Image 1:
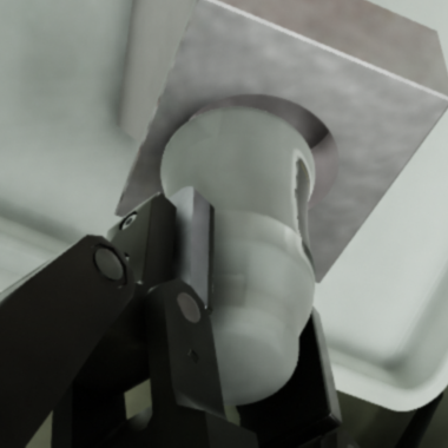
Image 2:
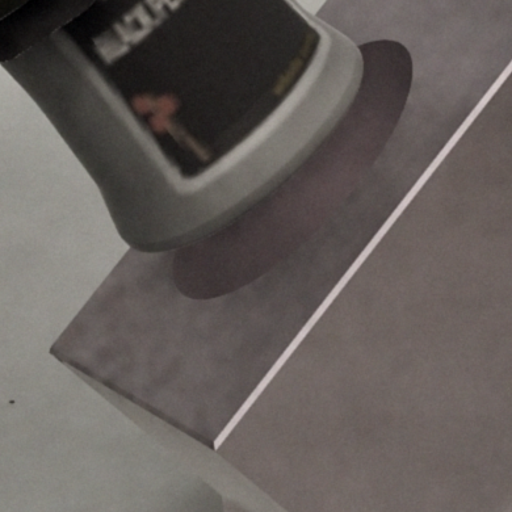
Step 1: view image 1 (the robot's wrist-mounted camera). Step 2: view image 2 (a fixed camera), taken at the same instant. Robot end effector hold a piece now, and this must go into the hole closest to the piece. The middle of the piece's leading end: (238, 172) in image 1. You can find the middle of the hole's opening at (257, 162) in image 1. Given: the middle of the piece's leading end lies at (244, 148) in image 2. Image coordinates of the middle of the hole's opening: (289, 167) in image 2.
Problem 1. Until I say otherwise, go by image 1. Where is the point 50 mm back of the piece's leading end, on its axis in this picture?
(232, 296)

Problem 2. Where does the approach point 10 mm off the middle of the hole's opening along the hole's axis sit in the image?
(254, 184)

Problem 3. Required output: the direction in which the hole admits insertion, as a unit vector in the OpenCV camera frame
[0.06, -0.63, 0.77]

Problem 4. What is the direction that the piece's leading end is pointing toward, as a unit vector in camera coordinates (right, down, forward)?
[-0.02, -0.55, 0.83]

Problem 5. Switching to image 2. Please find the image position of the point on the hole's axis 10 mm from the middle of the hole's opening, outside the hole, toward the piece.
(241, 124)

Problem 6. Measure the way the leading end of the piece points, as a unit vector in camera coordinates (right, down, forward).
[0.63, 0.71, 0.32]

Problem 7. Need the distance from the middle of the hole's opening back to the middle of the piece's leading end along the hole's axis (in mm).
6 mm

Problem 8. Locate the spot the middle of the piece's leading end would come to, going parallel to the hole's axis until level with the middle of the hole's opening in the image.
(270, 172)

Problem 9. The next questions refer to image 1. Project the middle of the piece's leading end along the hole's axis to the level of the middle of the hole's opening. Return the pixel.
(240, 160)

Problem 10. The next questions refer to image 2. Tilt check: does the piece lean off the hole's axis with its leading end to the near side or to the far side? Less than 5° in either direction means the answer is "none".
none

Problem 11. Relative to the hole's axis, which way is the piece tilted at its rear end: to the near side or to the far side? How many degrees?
near side, 1°

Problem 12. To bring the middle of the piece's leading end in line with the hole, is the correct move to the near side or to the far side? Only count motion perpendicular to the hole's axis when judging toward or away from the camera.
near side

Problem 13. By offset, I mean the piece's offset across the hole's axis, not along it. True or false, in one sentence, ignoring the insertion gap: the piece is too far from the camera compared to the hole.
True, it is too far from the camera.

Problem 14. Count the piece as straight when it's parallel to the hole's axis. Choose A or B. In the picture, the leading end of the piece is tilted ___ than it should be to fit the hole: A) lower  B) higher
A

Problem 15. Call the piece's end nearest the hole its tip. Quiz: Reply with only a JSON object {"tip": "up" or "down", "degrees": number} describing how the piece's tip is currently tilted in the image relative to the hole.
{"tip": "down", "degrees": 7}

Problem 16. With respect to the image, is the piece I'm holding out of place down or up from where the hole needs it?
down

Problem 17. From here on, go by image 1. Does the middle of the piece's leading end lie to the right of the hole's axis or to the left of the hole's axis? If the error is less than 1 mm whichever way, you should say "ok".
left

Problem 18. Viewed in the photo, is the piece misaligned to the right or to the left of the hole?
Left

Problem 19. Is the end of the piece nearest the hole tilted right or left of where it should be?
left
